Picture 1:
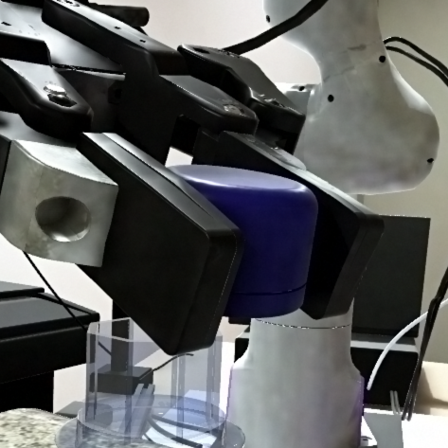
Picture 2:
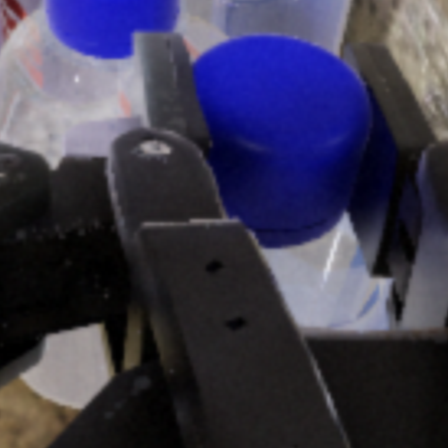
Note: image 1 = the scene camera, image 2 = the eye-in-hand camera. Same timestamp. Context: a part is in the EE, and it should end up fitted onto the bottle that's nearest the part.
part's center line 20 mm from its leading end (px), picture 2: [280, 86]
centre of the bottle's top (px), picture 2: [330, 218]
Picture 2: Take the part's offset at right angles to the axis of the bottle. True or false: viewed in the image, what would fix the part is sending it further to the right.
True
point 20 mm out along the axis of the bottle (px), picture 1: [159, 211]
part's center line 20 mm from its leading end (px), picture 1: [236, 179]
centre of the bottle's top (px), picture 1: [155, 328]
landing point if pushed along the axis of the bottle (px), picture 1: [220, 325]
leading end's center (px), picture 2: [261, 181]
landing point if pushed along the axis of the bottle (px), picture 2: [256, 202]
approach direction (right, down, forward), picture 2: [0.01, 0.62, 0.78]
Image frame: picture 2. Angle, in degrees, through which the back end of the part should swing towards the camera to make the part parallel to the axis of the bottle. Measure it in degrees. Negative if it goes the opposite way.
10
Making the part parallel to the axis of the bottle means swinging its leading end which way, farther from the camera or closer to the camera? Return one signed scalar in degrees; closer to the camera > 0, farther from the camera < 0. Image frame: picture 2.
-10
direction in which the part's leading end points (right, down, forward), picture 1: [-0.14, 0.95, 0.29]
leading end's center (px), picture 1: [222, 291]
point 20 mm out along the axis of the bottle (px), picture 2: [352, 146]
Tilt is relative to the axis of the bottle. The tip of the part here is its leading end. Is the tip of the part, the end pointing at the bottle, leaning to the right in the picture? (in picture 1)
No
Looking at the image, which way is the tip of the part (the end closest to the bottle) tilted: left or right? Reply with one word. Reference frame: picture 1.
left
